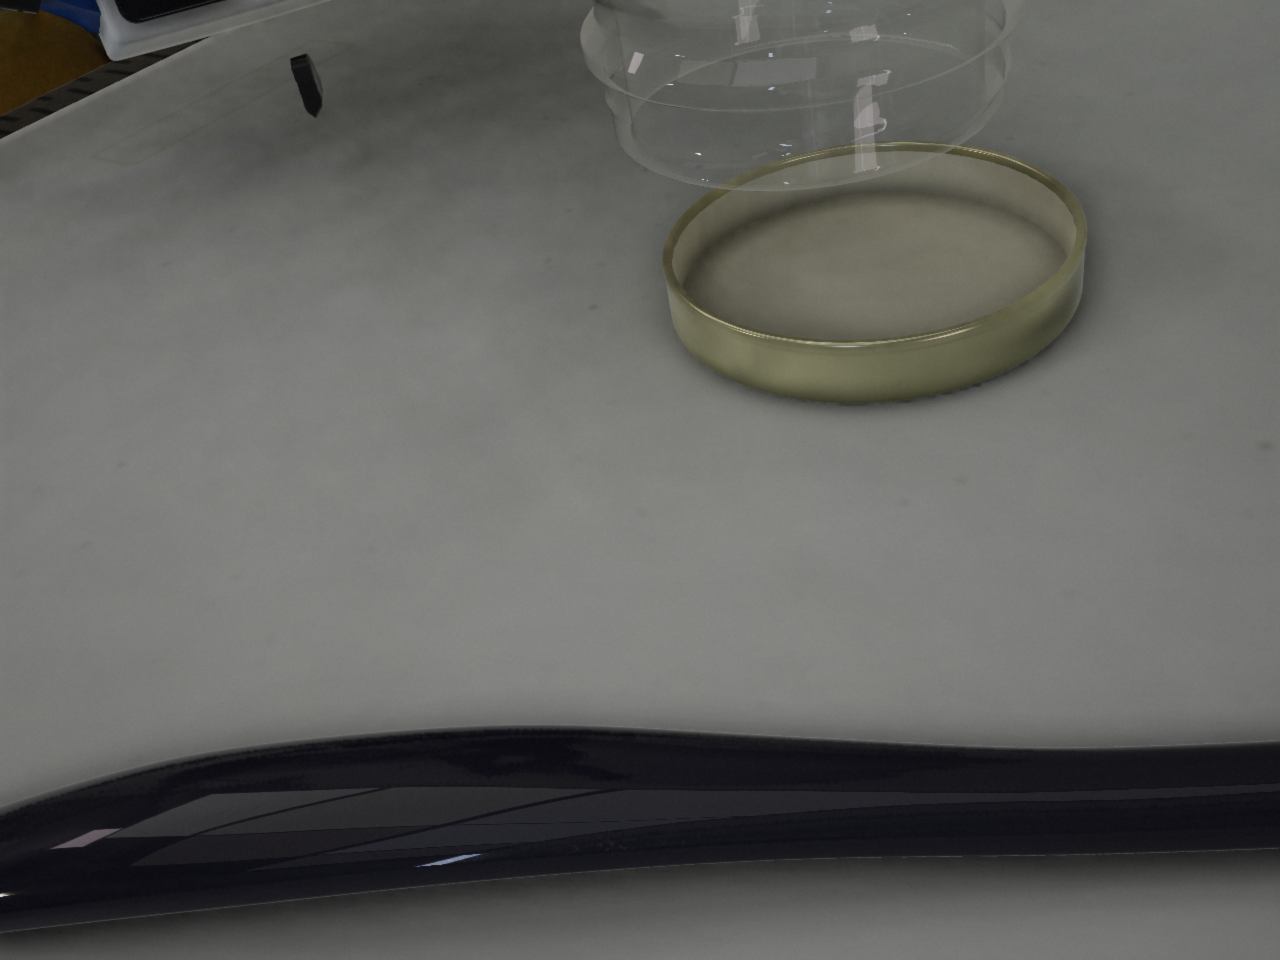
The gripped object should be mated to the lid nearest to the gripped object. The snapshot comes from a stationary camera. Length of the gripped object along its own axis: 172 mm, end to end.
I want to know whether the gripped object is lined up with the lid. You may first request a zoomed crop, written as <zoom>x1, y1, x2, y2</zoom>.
<zoom>370, 0, 1130, 760</zoom>
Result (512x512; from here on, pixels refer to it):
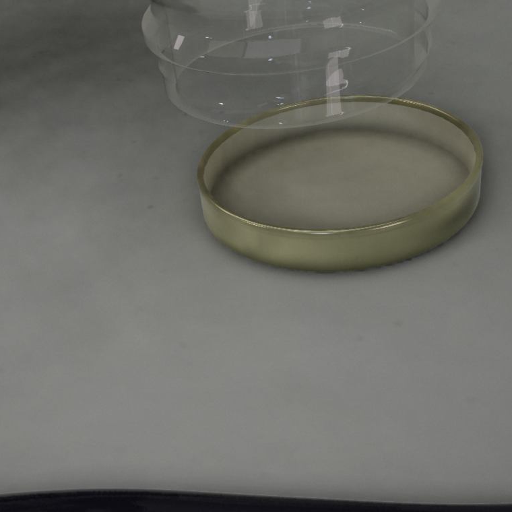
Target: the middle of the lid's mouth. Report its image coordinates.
[335, 155]
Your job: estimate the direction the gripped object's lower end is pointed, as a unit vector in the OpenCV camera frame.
[0.15, 0.78, 0.60]
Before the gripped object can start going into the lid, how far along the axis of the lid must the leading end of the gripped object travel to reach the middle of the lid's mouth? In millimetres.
19.9 mm
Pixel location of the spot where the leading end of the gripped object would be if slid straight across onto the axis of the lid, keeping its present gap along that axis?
[331, 75]
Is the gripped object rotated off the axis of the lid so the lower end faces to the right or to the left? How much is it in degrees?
0°
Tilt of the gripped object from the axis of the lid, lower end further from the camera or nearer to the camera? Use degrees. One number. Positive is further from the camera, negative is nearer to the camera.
-1
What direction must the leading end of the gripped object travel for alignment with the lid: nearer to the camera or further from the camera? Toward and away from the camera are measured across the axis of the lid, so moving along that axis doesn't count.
nearer
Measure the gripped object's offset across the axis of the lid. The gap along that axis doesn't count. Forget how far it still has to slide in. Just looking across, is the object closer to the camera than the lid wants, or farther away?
farther away
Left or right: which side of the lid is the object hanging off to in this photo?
left
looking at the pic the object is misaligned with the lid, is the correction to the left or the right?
to the right
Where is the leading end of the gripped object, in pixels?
[293, 72]
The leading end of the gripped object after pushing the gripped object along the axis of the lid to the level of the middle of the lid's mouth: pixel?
[299, 151]
